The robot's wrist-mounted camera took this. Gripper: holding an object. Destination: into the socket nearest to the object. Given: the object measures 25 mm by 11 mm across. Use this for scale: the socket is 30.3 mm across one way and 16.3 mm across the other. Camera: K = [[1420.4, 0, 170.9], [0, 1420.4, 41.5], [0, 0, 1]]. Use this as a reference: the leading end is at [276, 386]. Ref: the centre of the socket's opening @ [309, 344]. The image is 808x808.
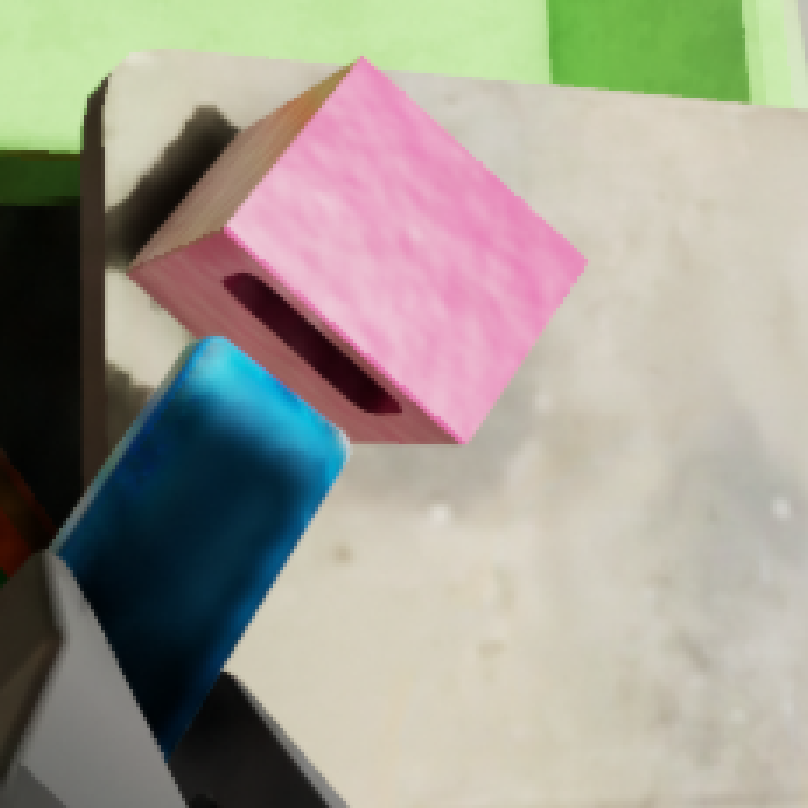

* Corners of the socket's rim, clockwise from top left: [215, 280], [250, 268], [411, 413], [364, 415]
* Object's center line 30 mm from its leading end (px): [148, 586]
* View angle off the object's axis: 75°
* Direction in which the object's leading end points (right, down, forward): [0.56, -0.73, 0.40]

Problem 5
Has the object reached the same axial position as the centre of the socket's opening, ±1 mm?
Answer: No
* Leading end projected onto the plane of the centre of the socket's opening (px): [325, 320]
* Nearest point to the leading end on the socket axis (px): [263, 407]

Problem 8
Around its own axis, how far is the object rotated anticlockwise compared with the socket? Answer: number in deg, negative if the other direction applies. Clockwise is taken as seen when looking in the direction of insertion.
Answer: -1

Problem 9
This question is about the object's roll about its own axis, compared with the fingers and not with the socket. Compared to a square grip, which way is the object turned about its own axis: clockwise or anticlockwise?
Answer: Anticlockwise

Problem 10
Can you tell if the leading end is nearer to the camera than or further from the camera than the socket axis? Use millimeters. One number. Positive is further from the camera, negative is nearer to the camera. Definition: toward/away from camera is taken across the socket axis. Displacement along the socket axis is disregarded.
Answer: -14

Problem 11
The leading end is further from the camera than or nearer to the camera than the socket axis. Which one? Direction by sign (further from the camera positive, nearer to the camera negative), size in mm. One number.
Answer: -14

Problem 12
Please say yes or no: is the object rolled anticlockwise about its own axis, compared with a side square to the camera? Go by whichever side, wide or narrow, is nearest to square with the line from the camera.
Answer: No
